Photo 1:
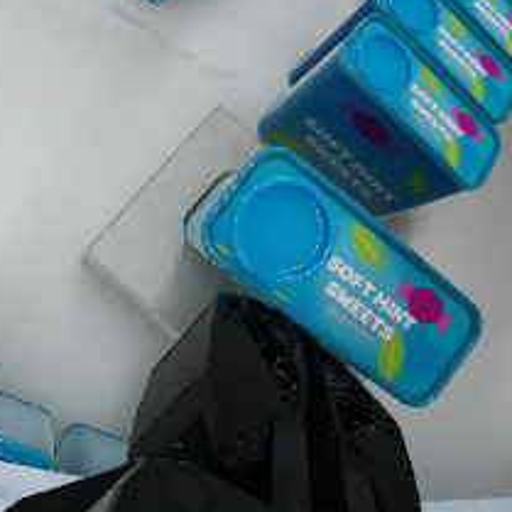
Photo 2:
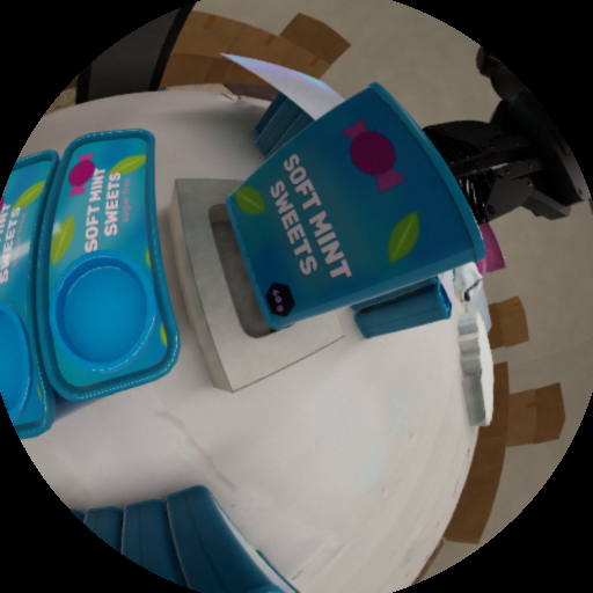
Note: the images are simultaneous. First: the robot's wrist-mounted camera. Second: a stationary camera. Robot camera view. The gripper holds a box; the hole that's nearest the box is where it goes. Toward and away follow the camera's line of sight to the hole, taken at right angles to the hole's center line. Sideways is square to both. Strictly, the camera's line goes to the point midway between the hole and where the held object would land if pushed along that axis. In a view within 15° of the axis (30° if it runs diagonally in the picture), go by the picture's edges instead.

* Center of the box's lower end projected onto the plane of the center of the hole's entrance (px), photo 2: [258, 262]
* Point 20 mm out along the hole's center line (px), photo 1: [296, 255]
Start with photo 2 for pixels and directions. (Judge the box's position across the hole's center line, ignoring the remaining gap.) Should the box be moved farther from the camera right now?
No
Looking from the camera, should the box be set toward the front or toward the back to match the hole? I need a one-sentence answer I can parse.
It should be set toward the front.
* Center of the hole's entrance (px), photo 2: [252, 261]
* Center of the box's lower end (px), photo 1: [278, 263]
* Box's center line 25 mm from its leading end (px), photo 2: [297, 235]
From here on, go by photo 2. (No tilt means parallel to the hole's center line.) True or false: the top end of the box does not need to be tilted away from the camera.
True
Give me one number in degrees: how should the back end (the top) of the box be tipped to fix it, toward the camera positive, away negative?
+10°
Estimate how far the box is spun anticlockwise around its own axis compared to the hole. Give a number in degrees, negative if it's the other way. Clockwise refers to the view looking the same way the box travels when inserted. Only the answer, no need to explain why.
3
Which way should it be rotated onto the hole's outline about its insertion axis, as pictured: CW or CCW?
CW
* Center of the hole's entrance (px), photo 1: [278, 260]
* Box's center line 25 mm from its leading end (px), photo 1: [291, 267]
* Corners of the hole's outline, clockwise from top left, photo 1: [231, 161], [371, 288], [324, 356], [174, 227]
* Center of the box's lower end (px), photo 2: [265, 255]
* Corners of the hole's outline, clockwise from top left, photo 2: [205, 204], [258, 204], [302, 321], [246, 342]
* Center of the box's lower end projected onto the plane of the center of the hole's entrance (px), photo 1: [270, 265]
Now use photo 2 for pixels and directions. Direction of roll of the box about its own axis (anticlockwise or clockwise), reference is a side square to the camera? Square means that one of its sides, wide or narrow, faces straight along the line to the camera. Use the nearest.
Clockwise
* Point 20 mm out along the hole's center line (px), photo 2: [267, 245]
